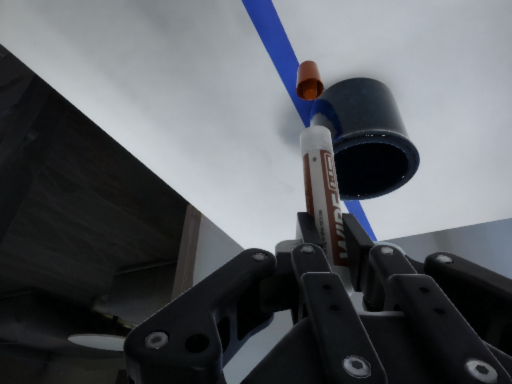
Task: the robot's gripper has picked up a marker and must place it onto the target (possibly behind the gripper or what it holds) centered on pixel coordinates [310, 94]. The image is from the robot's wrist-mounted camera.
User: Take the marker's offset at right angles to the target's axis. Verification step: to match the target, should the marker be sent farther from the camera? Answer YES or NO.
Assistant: YES
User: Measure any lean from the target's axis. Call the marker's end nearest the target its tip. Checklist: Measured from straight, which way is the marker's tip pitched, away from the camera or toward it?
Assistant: The tip is pitched 4.6° toward the camera.
